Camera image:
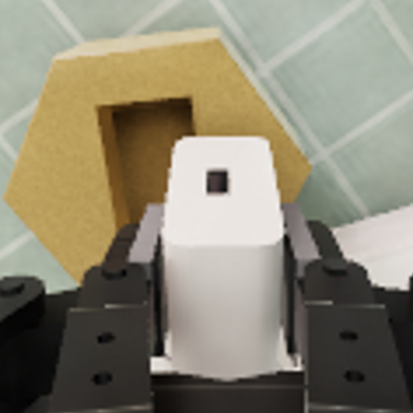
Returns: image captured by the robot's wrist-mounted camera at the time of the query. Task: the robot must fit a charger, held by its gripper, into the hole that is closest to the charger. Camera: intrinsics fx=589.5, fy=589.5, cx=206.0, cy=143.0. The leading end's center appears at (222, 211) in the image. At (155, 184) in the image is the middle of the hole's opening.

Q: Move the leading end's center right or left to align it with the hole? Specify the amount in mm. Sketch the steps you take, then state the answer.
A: Leading end at (222, 211), hole at (155, 184)
Gap along the axis ≈ 6.5 mm
Pushed straight in, it lands at (222, 203)
Its miss has a component of 69.6 px right
Scale that way ≈ 3.27 px/mm
Offset = 69.6 / 3.27 = 21.3 mm
Answer: 21.3 mm left
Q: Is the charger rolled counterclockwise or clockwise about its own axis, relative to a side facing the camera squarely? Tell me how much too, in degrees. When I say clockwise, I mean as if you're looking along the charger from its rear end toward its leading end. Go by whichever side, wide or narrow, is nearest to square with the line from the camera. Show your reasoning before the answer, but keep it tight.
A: Across its leading end, its midline runs from (185, 211) to (259, 210)
Square to the camera, that would run from (185, 211) to (259, 210)
So it's rolled about 0°
Answer: 0°
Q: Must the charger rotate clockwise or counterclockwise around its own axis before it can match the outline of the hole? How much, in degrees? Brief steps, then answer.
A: Across its leading end, its midline runs from (185, 211) to (259, 210)
Matched to the hole, that would run from (185, 214) to (259, 207)
So it's rolled about 5° clockwise
Answer: 5° counterclockwise
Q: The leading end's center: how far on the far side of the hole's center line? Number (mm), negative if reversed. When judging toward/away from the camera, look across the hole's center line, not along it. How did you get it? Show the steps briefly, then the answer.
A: Leading end at (222, 211), hole at (155, 184)
Gap along the axis ≈ 6.5 mm
Pushed straight in, it lands at (222, 203)
Its miss has a component of 8.3 px farther from the camera
Scale that way ≈ 3.07 px/mm
Offset = 8.3 / 3.07 = 2.7 mm
Answer: 2.7
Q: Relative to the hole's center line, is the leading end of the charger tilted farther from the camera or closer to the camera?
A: Closer
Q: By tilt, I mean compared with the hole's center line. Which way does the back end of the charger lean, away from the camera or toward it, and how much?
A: Away from the camera, 11 degrees.
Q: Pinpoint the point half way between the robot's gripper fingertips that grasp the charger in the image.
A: (223, 248)
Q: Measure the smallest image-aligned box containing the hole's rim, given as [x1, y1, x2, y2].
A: [95, 95, 210, 265]
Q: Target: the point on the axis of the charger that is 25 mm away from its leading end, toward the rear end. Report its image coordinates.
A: (223, 264)
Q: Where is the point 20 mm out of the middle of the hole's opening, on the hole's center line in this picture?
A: (146, 209)
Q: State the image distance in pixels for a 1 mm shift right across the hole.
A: 3.3
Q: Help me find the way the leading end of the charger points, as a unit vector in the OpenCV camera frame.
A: [0.02, -0.45, 0.89]
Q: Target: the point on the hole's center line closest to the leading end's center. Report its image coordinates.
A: (152, 191)
